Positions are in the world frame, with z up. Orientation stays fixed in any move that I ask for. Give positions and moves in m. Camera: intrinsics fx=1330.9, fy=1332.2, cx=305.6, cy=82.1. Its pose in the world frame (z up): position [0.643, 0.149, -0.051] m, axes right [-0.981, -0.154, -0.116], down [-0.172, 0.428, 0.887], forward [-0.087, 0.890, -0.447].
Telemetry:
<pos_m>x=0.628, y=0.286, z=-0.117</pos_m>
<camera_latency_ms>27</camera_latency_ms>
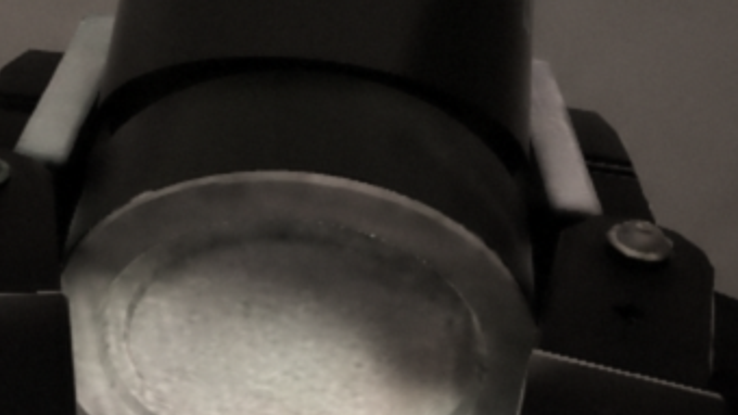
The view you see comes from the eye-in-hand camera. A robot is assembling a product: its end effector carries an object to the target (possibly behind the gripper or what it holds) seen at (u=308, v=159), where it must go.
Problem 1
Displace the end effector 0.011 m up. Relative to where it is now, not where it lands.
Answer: x=0.000, y=0.000, z=0.011
